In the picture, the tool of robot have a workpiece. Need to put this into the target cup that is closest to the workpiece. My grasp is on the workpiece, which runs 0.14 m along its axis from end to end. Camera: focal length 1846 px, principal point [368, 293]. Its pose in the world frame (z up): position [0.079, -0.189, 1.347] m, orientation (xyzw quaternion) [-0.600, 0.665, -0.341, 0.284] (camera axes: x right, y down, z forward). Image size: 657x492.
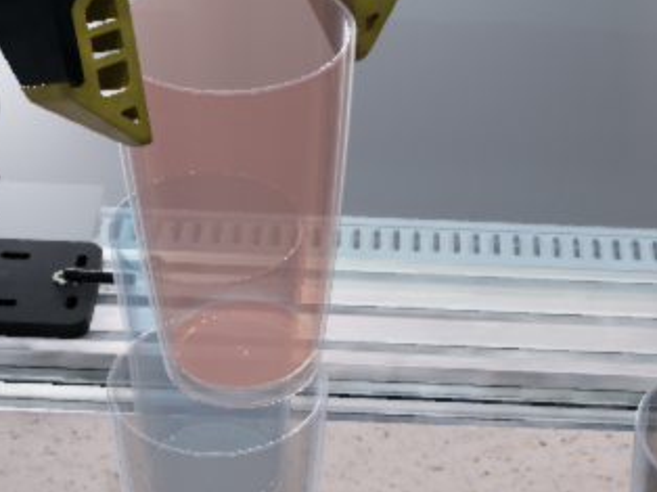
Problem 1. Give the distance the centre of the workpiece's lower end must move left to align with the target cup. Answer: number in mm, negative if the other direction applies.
9.5

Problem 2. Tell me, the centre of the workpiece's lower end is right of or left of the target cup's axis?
right

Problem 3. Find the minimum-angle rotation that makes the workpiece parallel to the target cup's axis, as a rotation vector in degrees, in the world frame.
[1, 0, 0]

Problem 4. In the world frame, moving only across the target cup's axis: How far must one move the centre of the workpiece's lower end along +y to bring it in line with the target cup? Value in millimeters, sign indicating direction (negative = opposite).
9.6

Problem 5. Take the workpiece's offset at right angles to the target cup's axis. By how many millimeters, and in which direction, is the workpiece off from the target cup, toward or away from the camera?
2.6 mm away from the camera

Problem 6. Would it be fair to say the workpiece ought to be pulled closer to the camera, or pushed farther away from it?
pulled

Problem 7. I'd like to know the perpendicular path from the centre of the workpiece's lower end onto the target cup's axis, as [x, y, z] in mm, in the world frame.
[-2.2, 9.6, 0.0]

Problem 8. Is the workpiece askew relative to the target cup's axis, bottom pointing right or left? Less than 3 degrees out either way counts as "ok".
ok

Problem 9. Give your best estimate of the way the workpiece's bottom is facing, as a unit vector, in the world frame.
[-0.01, -0.02, -1.00]

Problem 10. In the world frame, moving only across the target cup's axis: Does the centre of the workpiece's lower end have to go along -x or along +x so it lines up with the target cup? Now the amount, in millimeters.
-x, 2.2 mm
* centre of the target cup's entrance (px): [218, 381]
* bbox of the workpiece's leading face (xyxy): [164, 311, 320, 409]
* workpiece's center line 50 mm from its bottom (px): [238, 250]
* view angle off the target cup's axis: 50 degrees
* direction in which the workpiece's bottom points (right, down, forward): [-0.01, 0.80, 0.60]
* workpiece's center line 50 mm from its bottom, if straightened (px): [241, 250]
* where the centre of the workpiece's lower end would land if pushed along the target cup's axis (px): [243, 376]
